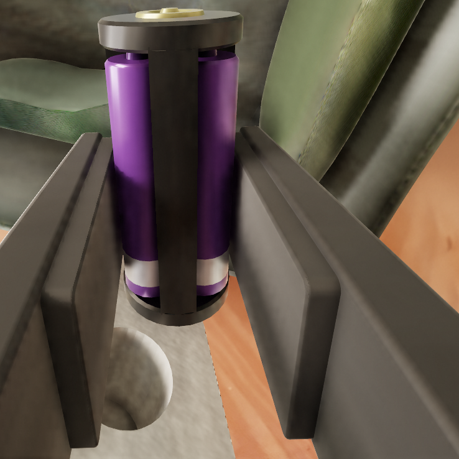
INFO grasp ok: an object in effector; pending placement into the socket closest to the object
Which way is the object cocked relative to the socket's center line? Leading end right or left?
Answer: Right
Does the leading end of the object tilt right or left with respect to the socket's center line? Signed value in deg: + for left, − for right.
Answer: -17
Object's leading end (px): (176, 282)
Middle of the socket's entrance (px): (124, 372)
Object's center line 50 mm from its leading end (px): (170, 36)
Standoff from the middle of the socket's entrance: 32 mm
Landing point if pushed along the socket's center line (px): (139, 377)
